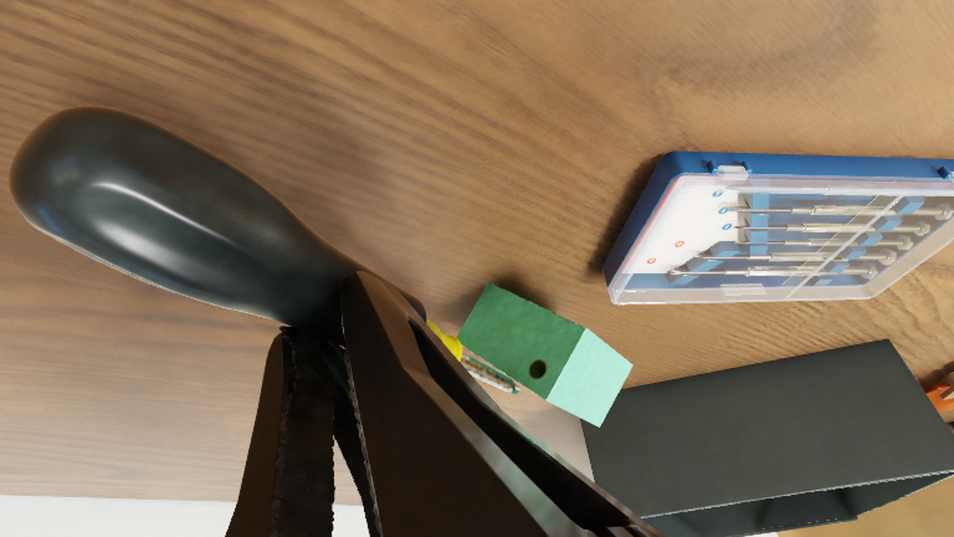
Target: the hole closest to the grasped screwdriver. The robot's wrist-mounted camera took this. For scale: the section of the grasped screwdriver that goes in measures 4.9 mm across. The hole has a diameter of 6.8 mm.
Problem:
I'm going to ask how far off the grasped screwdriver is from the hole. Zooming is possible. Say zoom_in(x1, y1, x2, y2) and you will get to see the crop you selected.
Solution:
zoom_in(440, 320, 570, 450)
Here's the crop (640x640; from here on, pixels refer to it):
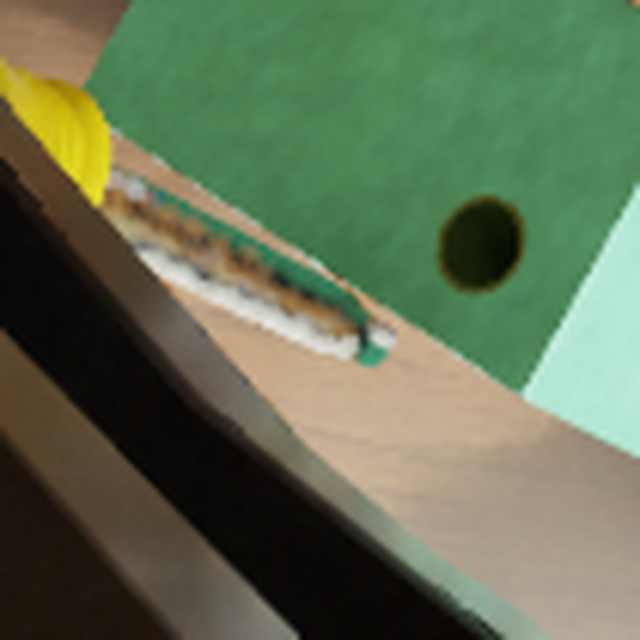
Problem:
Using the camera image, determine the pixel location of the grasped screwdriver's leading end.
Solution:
(388, 348)
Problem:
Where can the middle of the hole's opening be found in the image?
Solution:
(480, 245)
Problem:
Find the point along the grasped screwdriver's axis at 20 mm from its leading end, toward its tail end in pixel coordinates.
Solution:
(259, 283)
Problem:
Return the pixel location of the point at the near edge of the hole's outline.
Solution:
(514, 262)
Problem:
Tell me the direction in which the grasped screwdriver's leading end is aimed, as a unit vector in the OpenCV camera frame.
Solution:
[0.49, 0.40, 0.77]
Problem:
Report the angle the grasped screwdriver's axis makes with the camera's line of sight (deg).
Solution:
28
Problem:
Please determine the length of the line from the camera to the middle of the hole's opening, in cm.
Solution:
19.2 cm
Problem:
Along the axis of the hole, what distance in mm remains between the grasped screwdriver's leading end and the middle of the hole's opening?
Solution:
9 mm
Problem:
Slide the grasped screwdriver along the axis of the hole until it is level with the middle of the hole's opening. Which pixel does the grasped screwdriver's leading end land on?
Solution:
(448, 377)
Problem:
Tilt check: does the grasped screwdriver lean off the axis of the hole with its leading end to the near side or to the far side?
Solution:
Far side
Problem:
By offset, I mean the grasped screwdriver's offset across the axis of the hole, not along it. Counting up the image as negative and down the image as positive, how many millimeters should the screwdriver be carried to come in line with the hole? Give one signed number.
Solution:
-10 mm
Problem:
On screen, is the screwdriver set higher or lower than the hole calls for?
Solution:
lower
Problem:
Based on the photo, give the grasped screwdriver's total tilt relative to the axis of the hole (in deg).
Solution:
7
